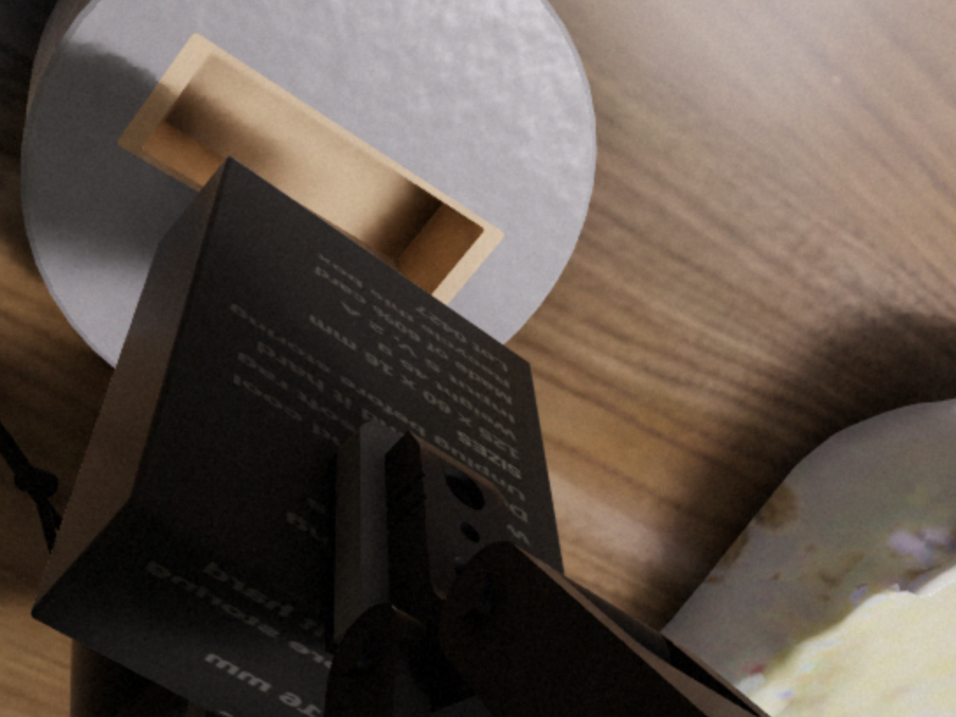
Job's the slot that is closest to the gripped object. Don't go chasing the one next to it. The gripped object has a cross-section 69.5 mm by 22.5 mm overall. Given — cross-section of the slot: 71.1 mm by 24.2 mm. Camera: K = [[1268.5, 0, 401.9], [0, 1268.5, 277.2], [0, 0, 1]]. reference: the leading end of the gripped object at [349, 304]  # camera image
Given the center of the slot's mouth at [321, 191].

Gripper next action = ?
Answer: Swing the gripped object's rear end 11.3 deg right and 3.2 deg away from the camera, pivoting on its leading end. Move the gripped object 2 mm right and 6 mm toward the camera. Then push it straight in.
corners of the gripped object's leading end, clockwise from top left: [229, 152], [532, 363], [455, 438], [157, 243]
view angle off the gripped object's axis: 31.0 deg
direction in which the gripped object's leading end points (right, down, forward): [0.00, -0.50, 0.87]
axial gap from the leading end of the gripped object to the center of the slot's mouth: 36 mm
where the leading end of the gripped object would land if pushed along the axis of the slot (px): [320, 217]
